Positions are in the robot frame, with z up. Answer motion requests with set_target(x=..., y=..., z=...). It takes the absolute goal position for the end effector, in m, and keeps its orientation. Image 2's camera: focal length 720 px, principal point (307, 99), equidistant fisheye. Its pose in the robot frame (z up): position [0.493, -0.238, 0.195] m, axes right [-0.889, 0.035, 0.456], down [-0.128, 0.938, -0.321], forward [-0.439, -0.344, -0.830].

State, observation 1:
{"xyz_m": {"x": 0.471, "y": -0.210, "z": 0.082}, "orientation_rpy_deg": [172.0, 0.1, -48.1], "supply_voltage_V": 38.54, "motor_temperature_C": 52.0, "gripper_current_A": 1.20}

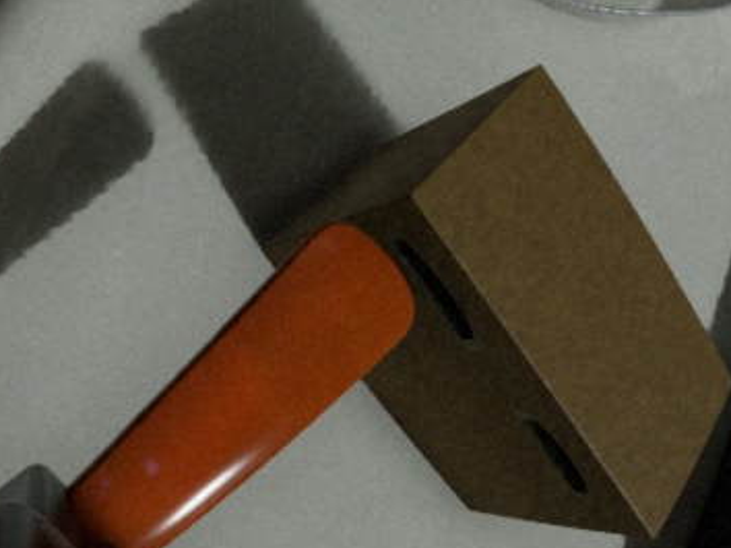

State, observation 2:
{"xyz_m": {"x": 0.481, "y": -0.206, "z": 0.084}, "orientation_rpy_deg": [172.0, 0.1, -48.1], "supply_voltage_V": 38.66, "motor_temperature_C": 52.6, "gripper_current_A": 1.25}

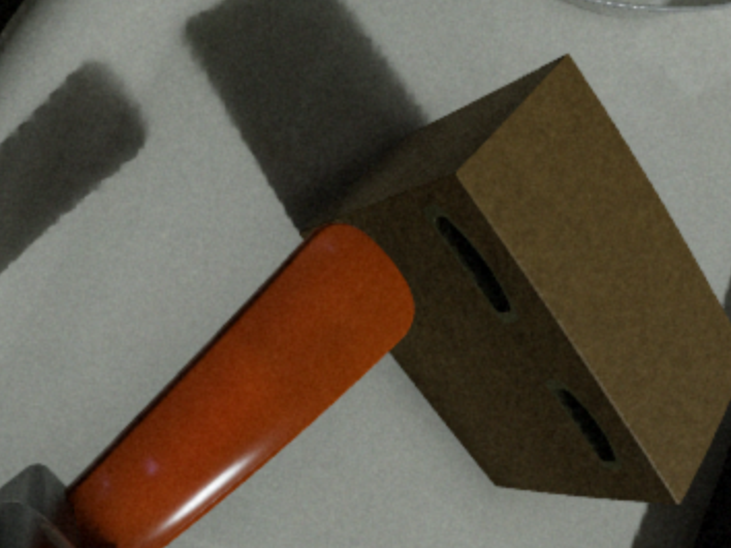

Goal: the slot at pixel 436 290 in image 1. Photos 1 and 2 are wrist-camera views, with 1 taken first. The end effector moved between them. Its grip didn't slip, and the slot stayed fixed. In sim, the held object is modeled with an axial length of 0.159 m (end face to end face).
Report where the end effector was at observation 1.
{"x": 0.471, "y": -0.210, "z": 0.082}
